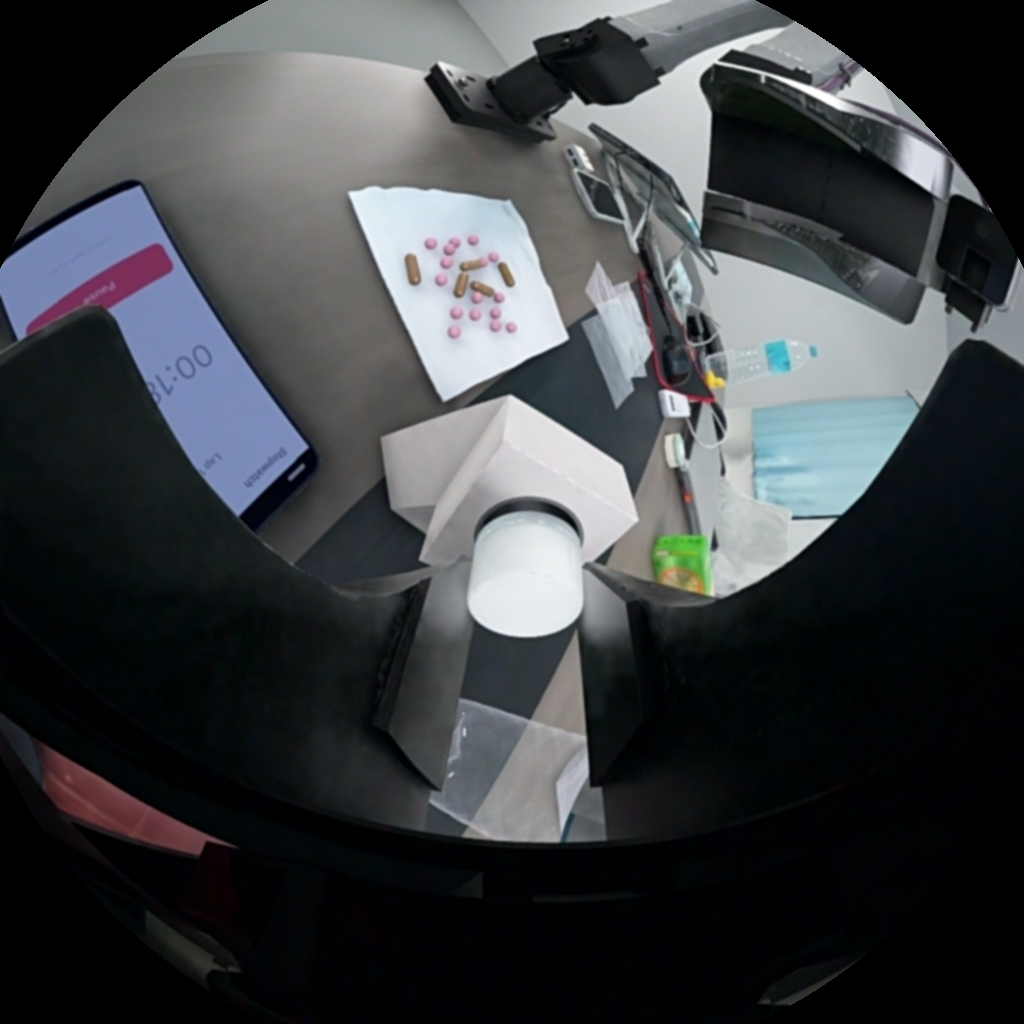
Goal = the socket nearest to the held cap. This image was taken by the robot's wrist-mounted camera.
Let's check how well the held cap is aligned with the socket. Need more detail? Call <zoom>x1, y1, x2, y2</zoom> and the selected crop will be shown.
<zoom>420, 430, 610, 620</zoom>
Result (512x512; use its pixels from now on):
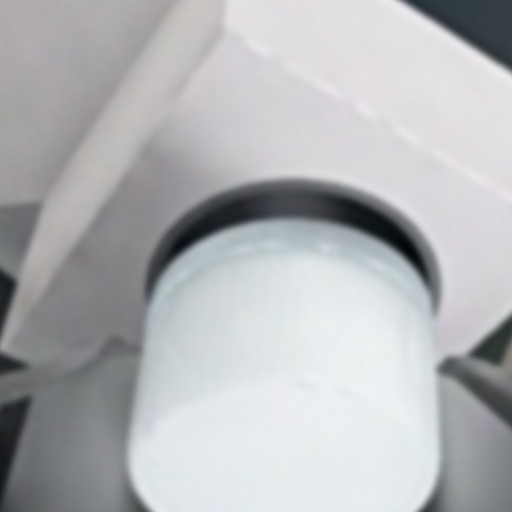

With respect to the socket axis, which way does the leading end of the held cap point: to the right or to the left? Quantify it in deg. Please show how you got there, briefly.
Leading end at (289, 327)
20 mm back along its center line: (283, 475)
If it were straight, that would be at (283, 471)
The difference has a component of 0.2 px to the right
At about 10.19 px/mm, that's 0.2 / 10.19 = 0.0 mm
Its rear end leans asin(0.0 / 20) = 0° that way
Answer: 0 degrees

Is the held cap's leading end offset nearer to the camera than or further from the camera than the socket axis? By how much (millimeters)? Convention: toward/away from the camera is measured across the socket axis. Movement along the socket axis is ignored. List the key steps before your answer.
Leading end at (289, 327), socket at (292, 298)
Gap along the axis ≈ 8.3 mm
Pushed straight in, it lands at (291, 277)
Its miss has a component of 20.8 px nearer to the camera
Scale that way ≈ 6.19 px/mm
Offset = 20.8 / 6.19 = 3.4 mm
Answer: Nearer, 3.4 mm

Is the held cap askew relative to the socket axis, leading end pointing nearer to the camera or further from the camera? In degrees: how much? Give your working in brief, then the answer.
If it were straight, the held cap would be seen about 45° from end-on
It's seen about 47° from end-on
Its rear end leans 47 - 45 = 2° further from the camera, so its leading end points nearer to the camera
Answer: Nearer, 2 degrees

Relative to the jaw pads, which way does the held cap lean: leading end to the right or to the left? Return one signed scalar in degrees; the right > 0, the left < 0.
0
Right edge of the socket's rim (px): (431, 302)
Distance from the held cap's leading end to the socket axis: 3.4 mm
